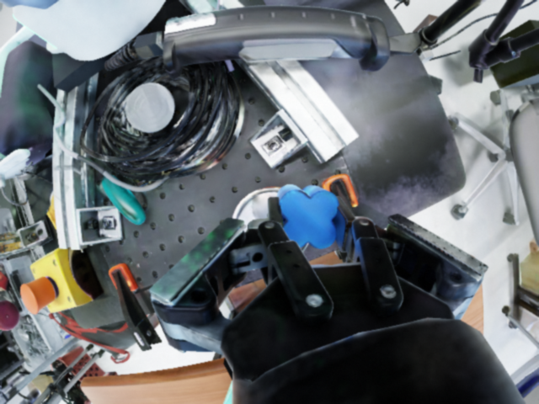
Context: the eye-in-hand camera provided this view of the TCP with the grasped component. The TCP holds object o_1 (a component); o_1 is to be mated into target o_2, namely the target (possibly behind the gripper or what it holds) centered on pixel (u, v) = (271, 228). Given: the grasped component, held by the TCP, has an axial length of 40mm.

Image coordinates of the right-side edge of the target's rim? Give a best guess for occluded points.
[307, 228]

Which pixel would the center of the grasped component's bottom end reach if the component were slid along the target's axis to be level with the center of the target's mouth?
[299, 207]

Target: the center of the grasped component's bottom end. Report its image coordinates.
[300, 209]

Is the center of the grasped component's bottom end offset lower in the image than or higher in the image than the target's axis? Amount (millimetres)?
16 mm higher

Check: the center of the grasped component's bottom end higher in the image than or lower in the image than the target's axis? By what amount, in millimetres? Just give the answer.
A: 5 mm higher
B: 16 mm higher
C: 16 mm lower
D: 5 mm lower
B

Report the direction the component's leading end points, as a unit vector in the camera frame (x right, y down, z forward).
[-0.01, -0.15, 0.99]

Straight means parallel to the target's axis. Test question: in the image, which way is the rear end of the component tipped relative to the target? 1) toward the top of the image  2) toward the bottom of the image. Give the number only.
2

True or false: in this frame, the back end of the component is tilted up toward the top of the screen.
False

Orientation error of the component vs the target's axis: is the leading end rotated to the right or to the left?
Left

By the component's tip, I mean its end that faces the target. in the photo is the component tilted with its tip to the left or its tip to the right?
left

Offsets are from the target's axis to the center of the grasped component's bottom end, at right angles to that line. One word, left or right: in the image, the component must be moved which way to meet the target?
left

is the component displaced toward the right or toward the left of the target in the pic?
toward the right

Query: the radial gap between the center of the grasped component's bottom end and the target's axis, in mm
28

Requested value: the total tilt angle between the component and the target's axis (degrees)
4
